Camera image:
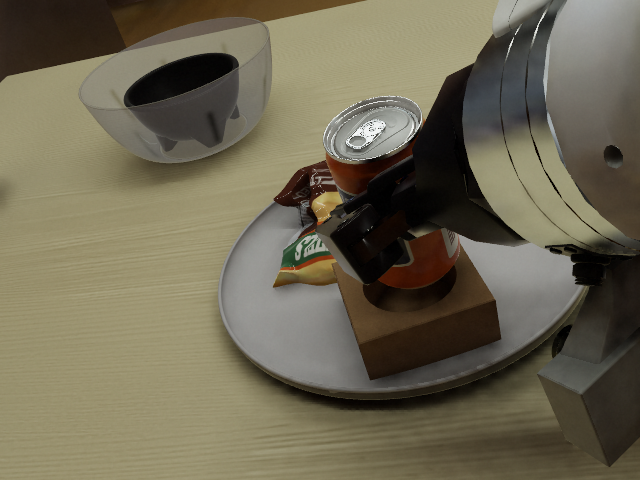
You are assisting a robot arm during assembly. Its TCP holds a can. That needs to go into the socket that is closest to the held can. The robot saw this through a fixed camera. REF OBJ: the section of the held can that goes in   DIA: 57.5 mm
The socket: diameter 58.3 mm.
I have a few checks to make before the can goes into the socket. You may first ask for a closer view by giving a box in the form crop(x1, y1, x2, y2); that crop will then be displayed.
crop(280, 30, 600, 350)
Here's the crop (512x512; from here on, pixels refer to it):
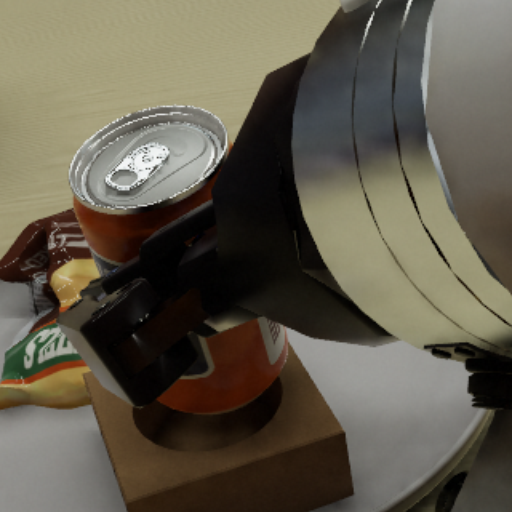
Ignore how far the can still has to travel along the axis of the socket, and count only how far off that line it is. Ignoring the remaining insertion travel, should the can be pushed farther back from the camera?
No.
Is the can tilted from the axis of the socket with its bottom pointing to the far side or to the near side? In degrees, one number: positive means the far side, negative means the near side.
7
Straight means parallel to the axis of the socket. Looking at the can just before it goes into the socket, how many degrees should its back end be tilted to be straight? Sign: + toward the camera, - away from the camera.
-7°
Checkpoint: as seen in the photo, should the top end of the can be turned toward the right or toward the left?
right
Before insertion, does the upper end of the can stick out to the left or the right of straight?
left
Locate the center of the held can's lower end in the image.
[218, 369]
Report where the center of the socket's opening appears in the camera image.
[206, 398]
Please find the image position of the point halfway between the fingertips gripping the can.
[162, 258]
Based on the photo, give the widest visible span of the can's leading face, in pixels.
123 px
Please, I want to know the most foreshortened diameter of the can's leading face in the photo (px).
87 px
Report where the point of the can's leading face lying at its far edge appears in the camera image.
[207, 328]
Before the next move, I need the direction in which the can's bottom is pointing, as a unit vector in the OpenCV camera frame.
[0.31, 0.69, 0.66]
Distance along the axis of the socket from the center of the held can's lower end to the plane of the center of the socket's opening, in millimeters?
6 mm
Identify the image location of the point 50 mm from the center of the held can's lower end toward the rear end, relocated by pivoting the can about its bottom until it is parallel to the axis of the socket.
[194, 264]
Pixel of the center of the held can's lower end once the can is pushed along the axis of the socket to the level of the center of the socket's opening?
[220, 381]
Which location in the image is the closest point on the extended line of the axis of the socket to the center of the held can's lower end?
[203, 386]
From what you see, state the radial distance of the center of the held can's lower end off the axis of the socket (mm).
11 mm
